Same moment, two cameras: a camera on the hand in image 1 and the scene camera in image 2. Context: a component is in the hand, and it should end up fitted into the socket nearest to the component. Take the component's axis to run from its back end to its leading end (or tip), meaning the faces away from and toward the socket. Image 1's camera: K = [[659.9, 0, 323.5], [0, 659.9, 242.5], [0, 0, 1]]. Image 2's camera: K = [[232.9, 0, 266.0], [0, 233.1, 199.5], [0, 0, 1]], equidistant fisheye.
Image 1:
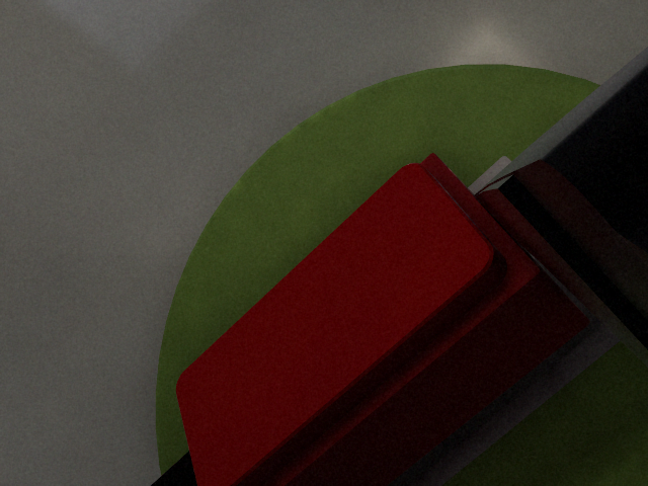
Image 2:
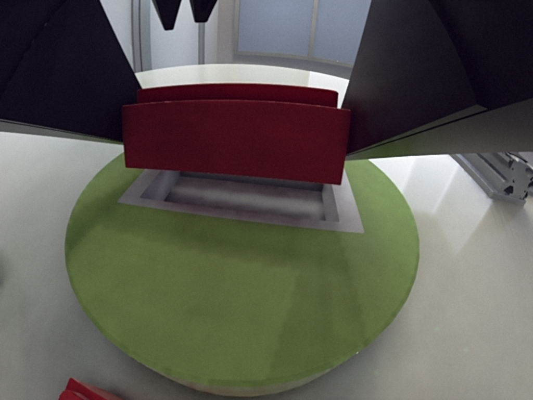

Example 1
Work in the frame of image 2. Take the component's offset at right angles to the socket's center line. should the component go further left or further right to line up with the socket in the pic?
further right
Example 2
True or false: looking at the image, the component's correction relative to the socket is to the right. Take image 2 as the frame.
True
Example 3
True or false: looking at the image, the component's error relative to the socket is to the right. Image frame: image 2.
False
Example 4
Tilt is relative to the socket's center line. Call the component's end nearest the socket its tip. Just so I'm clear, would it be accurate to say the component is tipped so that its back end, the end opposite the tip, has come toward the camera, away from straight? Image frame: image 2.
No
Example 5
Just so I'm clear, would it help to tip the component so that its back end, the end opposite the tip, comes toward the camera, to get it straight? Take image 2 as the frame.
Yes
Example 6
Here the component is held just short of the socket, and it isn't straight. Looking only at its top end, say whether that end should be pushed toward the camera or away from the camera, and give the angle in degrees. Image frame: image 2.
Toward the camera, 16.8°
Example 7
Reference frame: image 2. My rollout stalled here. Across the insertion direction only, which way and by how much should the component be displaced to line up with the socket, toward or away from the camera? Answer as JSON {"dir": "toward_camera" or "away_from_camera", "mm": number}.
{"dir": "away_from_camera", "mm": 1.2}
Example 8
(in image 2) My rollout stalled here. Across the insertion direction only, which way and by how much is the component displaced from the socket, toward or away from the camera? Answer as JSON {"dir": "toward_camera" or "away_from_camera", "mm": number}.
{"dir": "toward_camera", "mm": 1.2}
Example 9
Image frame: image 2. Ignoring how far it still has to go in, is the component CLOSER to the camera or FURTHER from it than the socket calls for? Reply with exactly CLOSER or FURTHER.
CLOSER
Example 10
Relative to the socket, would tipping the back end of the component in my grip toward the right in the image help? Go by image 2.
No
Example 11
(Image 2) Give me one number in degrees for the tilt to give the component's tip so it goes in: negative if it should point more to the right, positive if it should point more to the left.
-1.6°
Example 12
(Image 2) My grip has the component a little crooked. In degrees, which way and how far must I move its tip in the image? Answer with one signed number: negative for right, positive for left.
-1.6°
